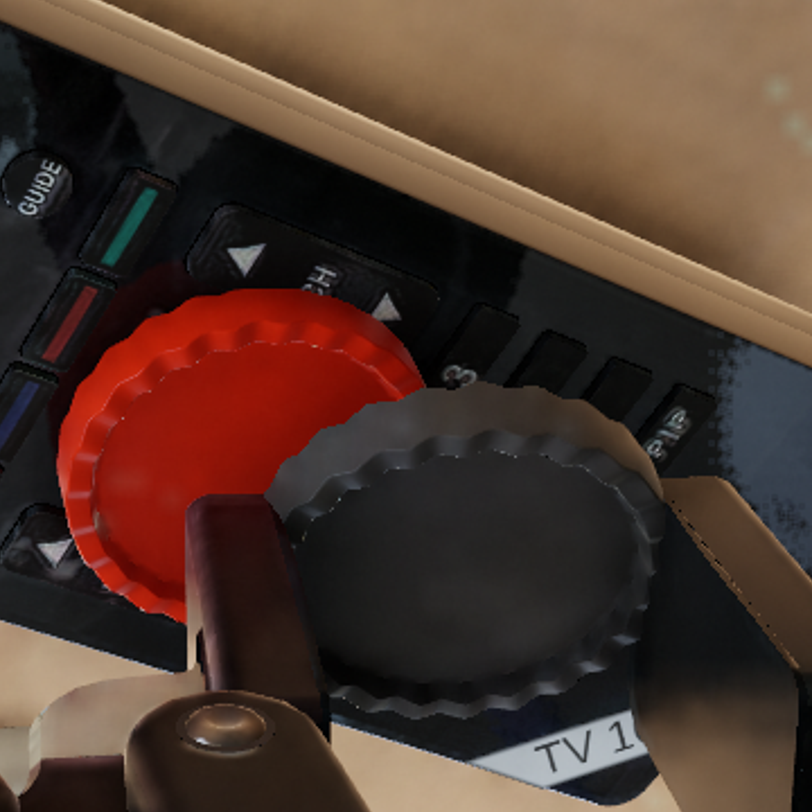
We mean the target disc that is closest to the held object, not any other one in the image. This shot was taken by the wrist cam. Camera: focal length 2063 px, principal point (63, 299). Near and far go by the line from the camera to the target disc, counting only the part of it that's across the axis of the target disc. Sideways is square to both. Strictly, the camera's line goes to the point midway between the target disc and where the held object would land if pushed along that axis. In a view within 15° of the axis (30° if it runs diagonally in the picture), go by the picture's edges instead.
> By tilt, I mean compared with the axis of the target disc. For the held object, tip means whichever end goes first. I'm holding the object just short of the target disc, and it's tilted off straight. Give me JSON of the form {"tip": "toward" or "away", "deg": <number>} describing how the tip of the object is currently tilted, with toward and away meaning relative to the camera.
{"tip": "toward", "deg": 4}
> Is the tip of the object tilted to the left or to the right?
The tip is tilted to the right.
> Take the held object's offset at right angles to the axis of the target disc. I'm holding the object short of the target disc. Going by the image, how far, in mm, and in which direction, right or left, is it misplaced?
13.5 mm, right
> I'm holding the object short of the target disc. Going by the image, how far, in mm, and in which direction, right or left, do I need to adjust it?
13.5 mm, left
